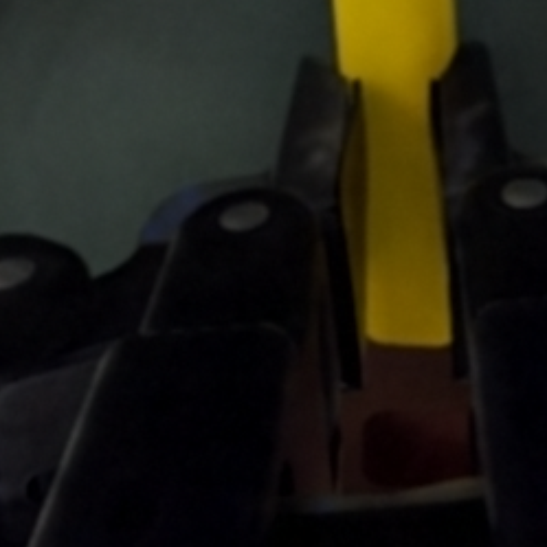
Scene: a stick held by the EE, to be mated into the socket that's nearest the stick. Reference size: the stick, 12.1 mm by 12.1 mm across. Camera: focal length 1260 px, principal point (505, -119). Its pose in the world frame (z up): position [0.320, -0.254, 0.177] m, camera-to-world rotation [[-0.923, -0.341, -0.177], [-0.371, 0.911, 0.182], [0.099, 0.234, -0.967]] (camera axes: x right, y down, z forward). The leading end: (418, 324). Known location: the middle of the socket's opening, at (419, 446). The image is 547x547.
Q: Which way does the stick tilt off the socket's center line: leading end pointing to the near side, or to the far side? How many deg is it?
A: 2 degrees to the far side
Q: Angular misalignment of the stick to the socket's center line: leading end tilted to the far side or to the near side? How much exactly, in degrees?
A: 2 degrees to the far side
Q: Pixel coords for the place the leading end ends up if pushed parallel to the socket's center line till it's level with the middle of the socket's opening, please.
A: (413, 418)
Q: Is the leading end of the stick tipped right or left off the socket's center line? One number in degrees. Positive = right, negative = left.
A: 6
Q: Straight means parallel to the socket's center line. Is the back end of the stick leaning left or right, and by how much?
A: Left, 6°
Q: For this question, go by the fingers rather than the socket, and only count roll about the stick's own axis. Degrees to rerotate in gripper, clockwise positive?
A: -13°
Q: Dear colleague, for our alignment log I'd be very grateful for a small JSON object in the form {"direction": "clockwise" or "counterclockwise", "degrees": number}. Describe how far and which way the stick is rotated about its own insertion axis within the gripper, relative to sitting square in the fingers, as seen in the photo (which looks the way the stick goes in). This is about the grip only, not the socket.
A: {"direction": "clockwise", "degrees": 13}
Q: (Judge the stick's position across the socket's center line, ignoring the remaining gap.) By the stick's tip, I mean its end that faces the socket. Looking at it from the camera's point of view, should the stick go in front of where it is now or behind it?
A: front
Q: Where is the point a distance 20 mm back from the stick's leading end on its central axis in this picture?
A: (407, 176)
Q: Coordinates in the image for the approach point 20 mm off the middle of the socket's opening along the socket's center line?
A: (426, 297)
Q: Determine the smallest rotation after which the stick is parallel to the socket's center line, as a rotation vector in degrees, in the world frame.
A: [1, 0, -6]
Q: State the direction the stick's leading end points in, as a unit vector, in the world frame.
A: [-0.41, 0.91, -0.03]
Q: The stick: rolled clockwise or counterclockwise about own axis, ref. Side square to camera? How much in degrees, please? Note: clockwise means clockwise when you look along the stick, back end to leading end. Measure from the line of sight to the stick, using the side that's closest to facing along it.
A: 15 degrees clockwise
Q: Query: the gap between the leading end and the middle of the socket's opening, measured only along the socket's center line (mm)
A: 13.1
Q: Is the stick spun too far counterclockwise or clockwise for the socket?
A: Clockwise
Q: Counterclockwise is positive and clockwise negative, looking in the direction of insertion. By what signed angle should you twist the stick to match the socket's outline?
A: +14°
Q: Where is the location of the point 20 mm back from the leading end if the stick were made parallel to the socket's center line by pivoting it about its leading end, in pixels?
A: (424, 173)
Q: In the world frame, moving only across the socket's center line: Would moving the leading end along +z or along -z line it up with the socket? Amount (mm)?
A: 5.3 mm +z
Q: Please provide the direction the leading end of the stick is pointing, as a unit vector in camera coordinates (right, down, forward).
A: [0.04, 0.96, 0.26]
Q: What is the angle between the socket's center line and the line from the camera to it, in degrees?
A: 52
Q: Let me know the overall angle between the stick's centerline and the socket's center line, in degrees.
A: 6
